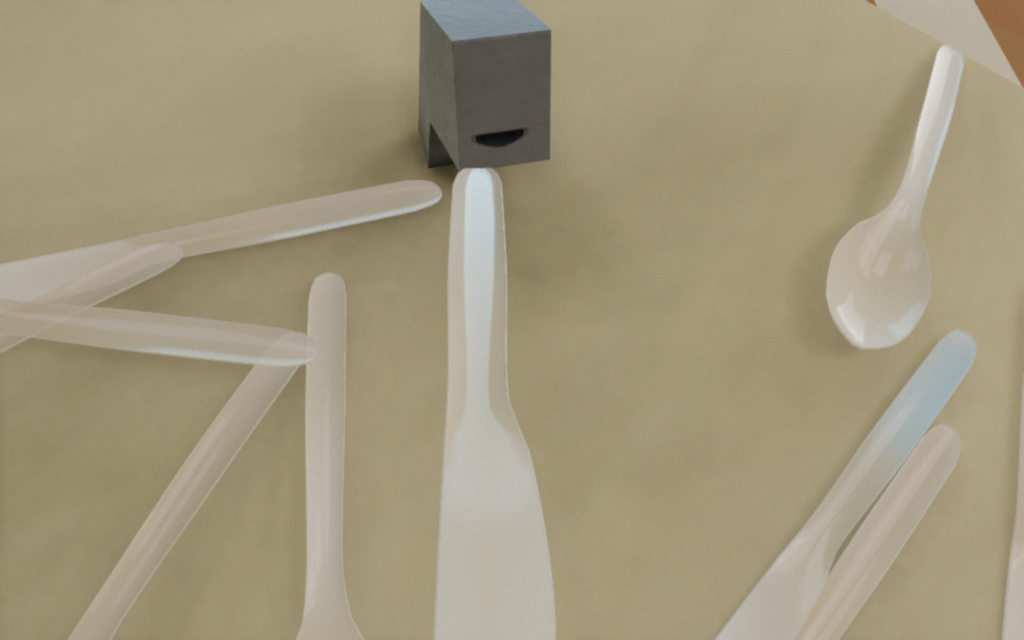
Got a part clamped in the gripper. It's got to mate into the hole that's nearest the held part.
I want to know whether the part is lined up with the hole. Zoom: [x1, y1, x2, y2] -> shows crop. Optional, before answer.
[340, 70, 550, 280]
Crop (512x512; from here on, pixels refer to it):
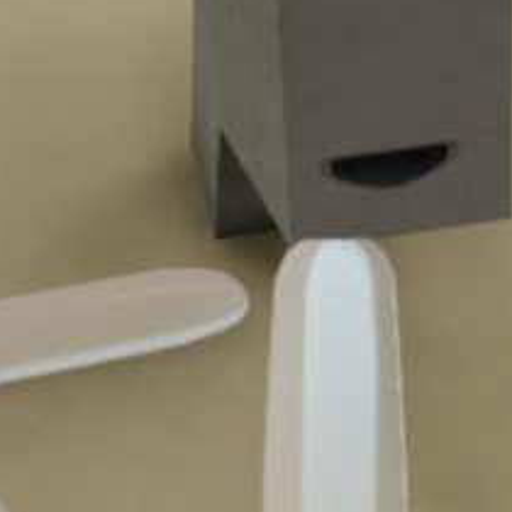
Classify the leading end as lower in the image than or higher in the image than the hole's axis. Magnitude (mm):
2 mm lower
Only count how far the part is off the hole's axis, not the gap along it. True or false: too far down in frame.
True
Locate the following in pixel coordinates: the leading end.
(334, 240)
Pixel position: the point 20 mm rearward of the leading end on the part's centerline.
(336, 338)
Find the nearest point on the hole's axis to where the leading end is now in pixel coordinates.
(418, 208)
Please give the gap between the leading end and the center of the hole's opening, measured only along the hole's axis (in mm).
10
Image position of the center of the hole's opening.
(390, 169)
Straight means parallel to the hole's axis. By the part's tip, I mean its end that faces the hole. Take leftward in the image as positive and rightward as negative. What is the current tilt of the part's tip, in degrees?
-15°
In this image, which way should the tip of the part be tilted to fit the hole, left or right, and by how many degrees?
Left, 15 degrees
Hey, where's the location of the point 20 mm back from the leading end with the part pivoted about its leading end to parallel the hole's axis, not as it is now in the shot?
(390, 329)
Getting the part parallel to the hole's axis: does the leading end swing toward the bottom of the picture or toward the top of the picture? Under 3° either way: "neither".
neither
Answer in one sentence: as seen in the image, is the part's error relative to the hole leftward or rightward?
Its error is leftward.
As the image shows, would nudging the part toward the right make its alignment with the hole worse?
No
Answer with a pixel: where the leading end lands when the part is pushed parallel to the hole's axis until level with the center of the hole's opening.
(308, 200)
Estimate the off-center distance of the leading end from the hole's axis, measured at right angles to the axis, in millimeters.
9
